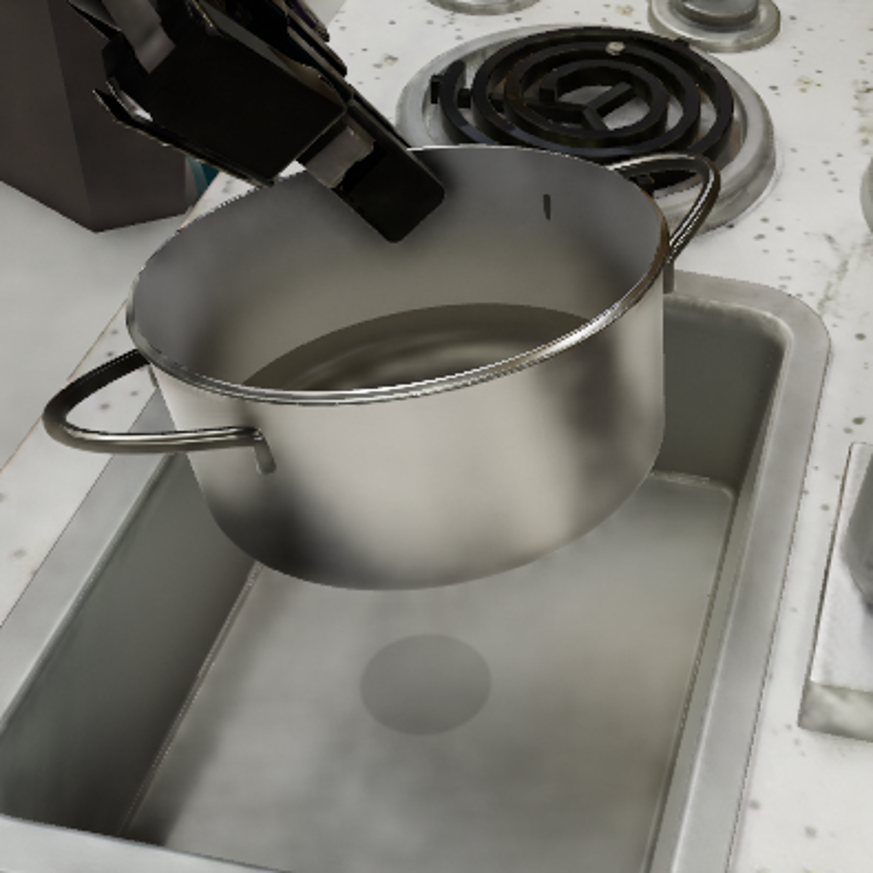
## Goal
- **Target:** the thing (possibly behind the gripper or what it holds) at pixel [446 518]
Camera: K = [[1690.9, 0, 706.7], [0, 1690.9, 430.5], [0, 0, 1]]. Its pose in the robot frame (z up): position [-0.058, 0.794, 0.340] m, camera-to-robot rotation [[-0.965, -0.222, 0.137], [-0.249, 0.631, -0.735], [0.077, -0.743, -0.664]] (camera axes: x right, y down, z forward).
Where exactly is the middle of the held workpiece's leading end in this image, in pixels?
(441, 467)

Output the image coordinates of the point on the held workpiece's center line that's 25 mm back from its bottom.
(425, 385)

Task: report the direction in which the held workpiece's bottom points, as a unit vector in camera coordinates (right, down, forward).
[0.08, 0.84, 0.54]

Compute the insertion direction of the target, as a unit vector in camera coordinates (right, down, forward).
[-0.08, 0.74, 0.66]

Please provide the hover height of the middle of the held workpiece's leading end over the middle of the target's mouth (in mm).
19.4 mm

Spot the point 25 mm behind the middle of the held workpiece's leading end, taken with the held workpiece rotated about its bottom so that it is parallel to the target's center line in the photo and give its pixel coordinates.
(439, 394)

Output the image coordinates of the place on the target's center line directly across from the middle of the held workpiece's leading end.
(444, 465)

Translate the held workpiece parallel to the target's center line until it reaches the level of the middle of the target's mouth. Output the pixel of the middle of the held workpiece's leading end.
(443, 520)

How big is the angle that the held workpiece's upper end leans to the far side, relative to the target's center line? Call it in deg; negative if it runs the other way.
10.0

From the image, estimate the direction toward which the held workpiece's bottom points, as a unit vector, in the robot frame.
[-0.19, 0.11, -0.98]

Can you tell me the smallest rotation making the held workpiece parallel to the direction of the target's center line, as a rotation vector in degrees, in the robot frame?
[-6, -11, 0]

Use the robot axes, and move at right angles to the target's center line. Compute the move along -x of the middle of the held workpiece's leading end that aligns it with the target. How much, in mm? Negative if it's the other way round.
0.4

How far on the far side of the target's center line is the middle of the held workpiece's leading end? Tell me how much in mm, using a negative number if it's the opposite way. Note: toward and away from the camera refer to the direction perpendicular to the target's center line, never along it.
-0.6
